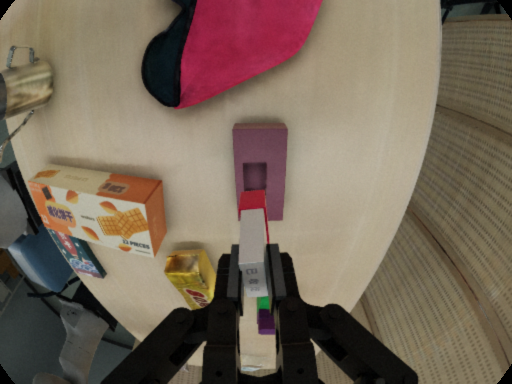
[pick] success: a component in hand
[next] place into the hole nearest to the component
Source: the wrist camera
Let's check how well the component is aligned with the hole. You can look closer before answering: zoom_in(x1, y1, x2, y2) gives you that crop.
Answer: zoom_in(100, 50, 350, 300)
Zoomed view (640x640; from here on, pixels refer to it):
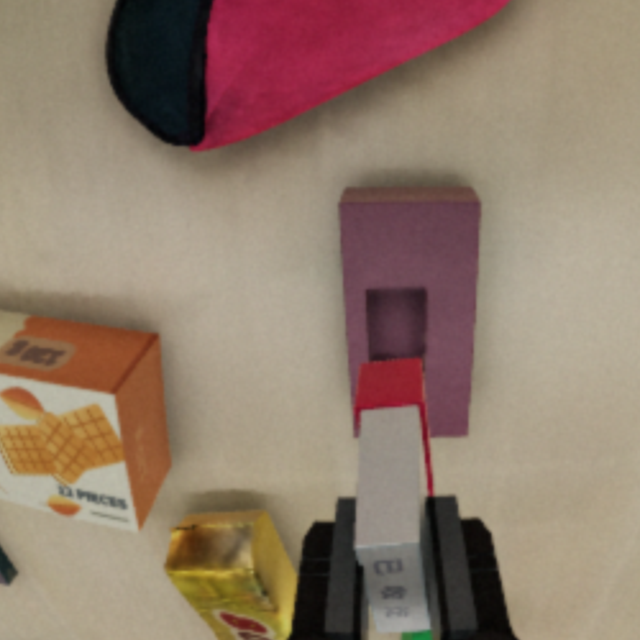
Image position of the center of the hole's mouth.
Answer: (396, 338)
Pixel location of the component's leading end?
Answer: (397, 414)
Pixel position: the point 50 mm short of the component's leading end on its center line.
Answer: (396, 541)
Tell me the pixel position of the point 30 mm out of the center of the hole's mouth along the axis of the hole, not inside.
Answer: (397, 378)
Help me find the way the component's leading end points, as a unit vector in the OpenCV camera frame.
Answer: [0.00, -0.51, 0.86]
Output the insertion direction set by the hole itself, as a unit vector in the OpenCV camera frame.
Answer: [-0.01, -0.51, 0.86]
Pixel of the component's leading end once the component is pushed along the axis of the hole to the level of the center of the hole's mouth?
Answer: (396, 322)
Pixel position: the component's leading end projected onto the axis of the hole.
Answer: (398, 432)
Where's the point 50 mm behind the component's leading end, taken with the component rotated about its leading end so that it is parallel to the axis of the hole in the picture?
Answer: (399, 542)
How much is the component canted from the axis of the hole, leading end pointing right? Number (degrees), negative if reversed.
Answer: 0.6
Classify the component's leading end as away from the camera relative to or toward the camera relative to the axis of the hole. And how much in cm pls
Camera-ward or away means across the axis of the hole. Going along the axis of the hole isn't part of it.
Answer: toward, 0.7 cm
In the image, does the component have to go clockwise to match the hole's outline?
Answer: Yes.
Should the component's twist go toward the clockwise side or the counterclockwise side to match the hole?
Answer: clockwise
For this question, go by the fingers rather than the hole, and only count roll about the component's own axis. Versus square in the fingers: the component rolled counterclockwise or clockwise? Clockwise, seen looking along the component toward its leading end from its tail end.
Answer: counterclockwise
